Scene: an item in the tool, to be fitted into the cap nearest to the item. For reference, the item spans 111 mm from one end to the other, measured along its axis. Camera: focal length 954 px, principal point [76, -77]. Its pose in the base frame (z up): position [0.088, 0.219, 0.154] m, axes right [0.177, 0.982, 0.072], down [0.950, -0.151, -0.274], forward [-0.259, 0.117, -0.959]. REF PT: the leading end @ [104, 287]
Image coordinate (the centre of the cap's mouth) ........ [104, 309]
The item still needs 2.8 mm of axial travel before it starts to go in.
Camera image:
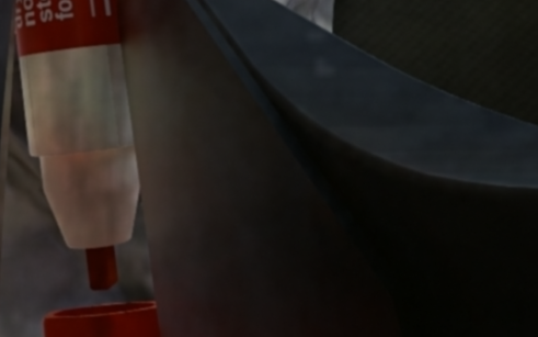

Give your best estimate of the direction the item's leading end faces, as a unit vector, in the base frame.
[0.99, -0.05, -0.09]

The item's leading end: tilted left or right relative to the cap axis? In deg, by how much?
right, 1°

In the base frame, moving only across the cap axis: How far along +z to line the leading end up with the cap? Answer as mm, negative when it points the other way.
2

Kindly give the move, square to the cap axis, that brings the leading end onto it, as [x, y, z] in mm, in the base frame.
[-0.1, -0.5, 1.6]

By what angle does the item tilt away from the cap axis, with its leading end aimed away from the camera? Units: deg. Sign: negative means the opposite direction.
7

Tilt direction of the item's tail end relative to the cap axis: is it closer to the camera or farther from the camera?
closer
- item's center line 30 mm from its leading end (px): [78, 71]
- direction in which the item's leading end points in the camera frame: [0.12, 0.98, -0.17]
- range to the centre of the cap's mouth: 14.2 cm
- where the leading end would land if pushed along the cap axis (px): [106, 308]
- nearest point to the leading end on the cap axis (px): [102, 288]
